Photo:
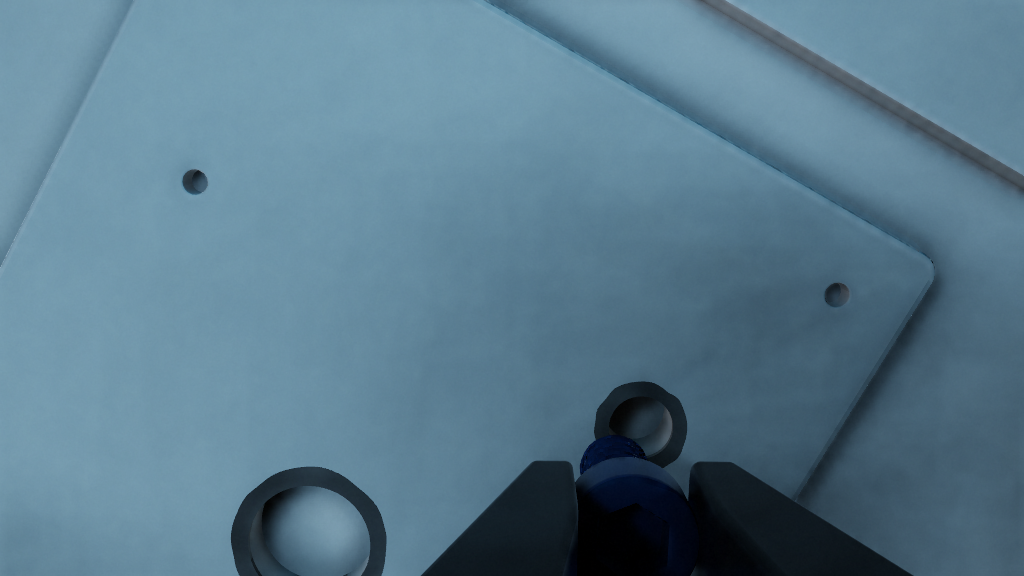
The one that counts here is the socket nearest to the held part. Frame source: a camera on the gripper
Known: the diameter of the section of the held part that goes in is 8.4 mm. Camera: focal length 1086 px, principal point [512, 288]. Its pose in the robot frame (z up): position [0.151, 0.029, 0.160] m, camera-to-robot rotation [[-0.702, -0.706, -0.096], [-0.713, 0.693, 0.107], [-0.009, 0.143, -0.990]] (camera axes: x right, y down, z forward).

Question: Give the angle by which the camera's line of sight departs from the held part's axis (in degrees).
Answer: 14 deg

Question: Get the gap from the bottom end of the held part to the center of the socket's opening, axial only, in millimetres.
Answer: 18.8 mm

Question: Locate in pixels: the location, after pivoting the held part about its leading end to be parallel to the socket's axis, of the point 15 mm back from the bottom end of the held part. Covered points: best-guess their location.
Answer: [625, 510]

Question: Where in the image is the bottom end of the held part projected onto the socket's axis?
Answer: [657, 469]

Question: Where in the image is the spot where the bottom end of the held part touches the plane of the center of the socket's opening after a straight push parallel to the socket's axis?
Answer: [602, 425]

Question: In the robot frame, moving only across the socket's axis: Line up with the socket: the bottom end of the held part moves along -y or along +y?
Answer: -y

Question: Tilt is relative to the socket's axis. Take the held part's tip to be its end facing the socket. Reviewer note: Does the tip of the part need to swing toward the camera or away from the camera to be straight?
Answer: The tip needs to swing 5° toward the camera.

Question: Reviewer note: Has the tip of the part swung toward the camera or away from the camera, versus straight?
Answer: The tip has swung 5° away from the camera.

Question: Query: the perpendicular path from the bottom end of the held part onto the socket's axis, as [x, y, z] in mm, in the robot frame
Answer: [-3.9, -3.6, 0.0]

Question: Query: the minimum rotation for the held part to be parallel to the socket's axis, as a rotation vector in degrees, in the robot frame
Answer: [-2, -4, 0]

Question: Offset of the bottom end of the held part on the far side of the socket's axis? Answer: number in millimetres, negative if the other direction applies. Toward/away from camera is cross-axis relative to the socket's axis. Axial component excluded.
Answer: -2.0

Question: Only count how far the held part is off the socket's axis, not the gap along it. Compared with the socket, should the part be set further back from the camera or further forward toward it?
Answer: Further back

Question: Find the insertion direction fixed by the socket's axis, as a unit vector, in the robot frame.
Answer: [0.00, 0.00, -1.00]
